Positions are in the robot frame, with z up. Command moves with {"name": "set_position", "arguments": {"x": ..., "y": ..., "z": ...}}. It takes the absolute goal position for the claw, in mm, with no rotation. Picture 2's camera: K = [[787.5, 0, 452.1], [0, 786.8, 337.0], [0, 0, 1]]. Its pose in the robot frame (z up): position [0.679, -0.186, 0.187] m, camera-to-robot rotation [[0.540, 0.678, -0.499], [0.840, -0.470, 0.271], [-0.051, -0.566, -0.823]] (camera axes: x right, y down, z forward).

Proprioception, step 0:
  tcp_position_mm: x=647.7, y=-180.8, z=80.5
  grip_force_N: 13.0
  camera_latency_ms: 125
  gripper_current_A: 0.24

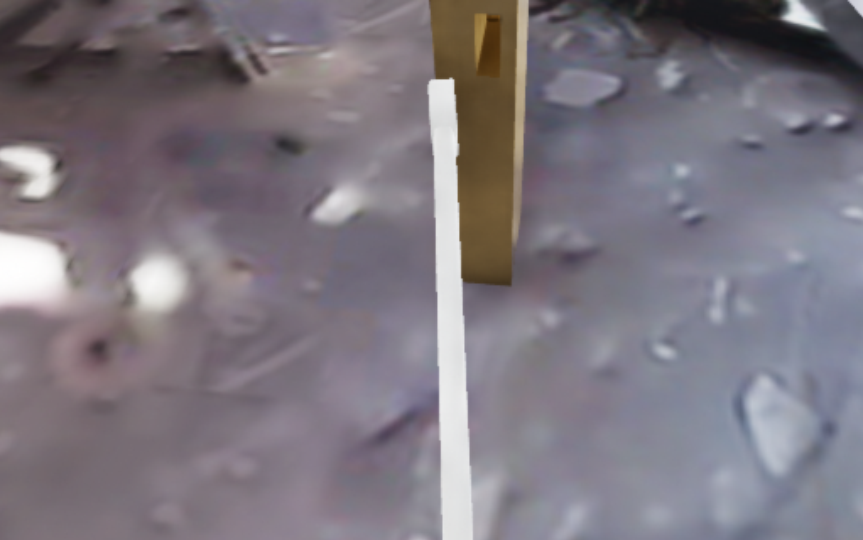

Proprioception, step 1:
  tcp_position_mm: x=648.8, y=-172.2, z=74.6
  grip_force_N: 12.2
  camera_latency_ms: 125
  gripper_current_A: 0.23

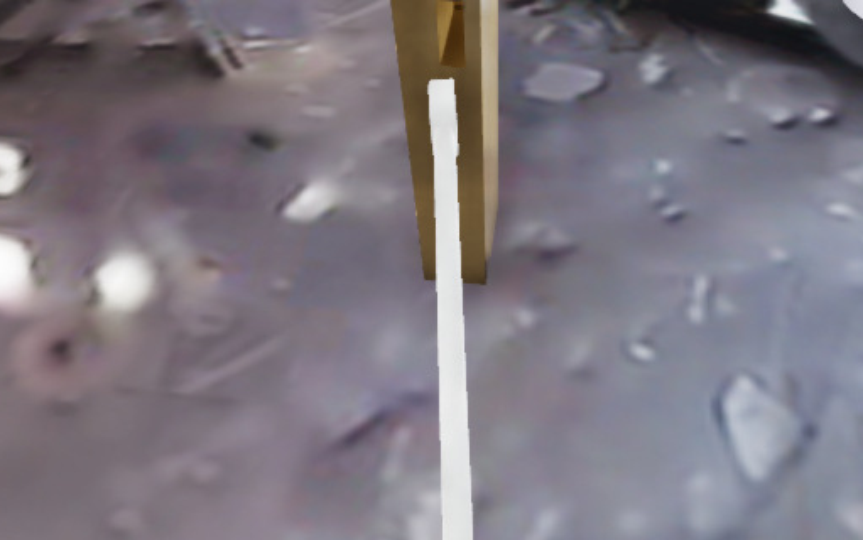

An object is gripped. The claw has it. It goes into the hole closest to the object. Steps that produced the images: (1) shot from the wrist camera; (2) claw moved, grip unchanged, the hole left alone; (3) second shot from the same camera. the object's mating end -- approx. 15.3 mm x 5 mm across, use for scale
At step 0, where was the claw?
x=647.7, y=-180.8, z=80.5

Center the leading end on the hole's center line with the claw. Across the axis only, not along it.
{"name": "set_position", "arguments": {"x": 649.1, "y": -171.9, "z": 80.8}}

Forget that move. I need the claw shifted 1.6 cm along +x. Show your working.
Now at x=648.8, y=-172.2, z=74.6
Move by x=16.0, y=0.0, z=0.0
x: 648.8 + 16.0 = 664.8
y: -172.2 + 0.0 = -172.2
z: 74.6 + 0.0 = 74.6
So: {"name": "set_position", "arguments": {"x": 664.8, "y": -172.2, "z": 74.6}}
